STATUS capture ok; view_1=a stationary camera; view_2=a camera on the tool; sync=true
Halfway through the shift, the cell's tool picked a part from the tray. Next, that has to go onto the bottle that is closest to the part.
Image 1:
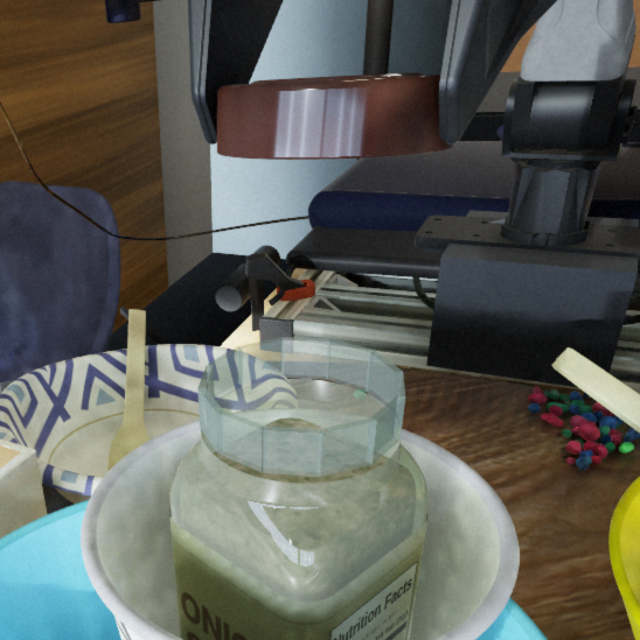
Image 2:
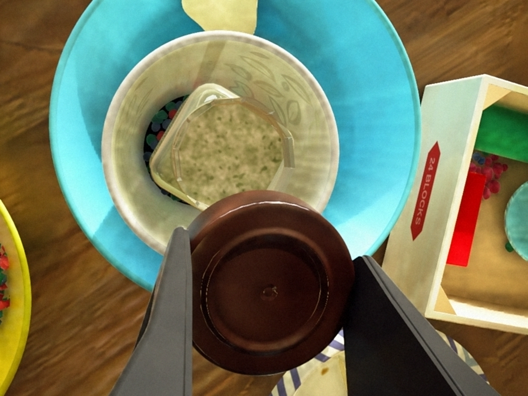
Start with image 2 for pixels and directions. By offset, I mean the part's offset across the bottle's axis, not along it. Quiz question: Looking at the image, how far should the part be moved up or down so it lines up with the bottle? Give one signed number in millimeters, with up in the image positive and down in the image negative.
+29 mm
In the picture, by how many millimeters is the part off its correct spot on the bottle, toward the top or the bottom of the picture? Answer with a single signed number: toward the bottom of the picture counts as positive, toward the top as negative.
+29 mm
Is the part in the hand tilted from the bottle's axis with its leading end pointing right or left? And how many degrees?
0°
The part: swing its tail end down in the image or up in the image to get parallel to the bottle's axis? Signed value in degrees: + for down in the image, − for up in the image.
-7
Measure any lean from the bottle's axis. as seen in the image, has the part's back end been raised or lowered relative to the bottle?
it's been lowered.
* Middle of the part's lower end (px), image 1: (331, 149)
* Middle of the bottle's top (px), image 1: (300, 379)
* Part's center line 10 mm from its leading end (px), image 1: (334, 92)
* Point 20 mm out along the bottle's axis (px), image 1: (303, 278)
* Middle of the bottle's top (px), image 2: (236, 158)
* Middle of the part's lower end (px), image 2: (258, 274)
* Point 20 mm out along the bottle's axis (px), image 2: (247, 160)
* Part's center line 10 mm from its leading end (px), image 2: (266, 289)
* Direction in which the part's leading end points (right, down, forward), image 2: [-0.21, -0.23, 0.95]
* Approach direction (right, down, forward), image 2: [-0.21, -0.10, 0.97]
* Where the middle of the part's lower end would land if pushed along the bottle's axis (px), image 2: (235, 248)
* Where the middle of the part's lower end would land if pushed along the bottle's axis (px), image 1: (322, 319)
